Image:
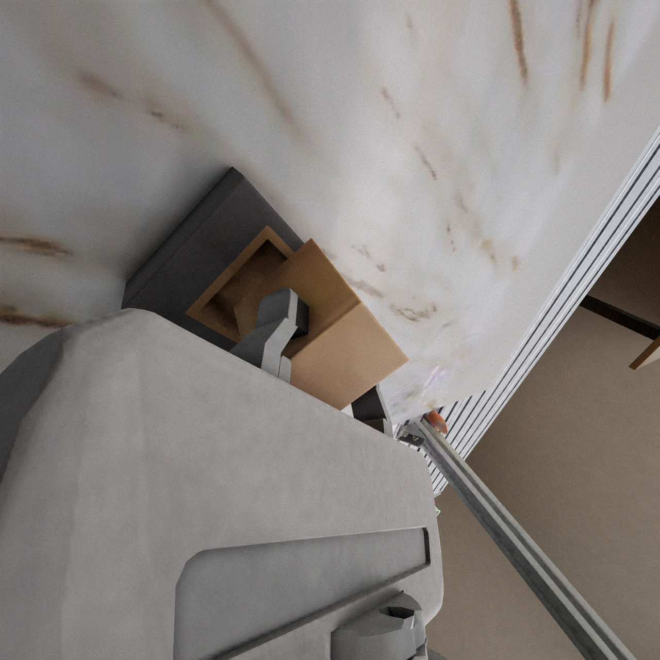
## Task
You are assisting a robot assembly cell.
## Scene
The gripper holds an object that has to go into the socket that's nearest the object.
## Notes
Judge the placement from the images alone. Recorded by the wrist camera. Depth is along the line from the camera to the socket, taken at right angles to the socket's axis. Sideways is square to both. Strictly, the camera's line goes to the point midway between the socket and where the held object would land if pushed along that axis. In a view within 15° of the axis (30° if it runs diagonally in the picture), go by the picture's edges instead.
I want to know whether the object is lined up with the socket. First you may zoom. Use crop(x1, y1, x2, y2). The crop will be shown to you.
crop(150, 80, 490, 420)
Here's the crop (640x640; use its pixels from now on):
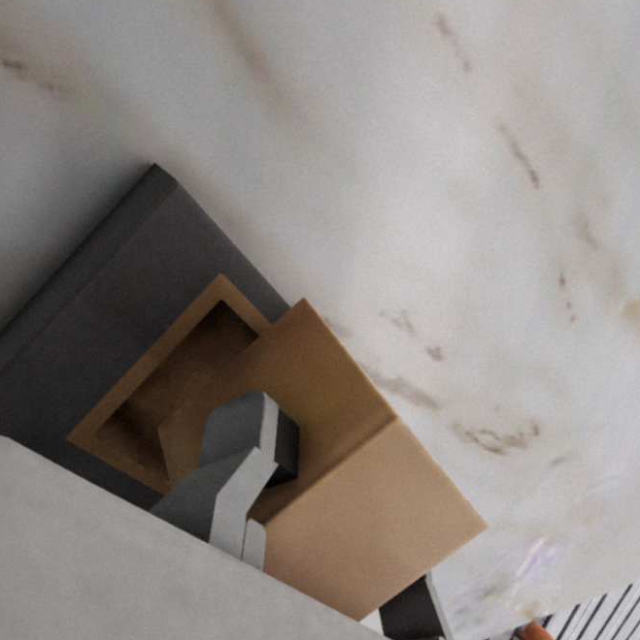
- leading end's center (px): (287, 419)
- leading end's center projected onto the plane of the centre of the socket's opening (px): (266, 391)
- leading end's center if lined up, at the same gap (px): (239, 451)
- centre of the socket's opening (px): (222, 420)
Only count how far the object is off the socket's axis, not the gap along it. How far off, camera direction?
1.0 mm too close to the camera.
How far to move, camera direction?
1.0 mm away from the camera.
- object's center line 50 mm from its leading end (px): (341, 523)
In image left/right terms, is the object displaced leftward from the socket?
No
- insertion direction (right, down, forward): [-0.43, -0.56, 0.71]
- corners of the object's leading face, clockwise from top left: (153, 428), (303, 295), (398, 412), (275, 510)
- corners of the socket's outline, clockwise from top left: (221, 298), (332, 408), (223, 514), (89, 436)
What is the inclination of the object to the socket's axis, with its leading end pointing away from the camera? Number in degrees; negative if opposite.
-2
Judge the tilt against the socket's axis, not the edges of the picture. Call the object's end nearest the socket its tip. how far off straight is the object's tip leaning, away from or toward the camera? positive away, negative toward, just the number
-2°
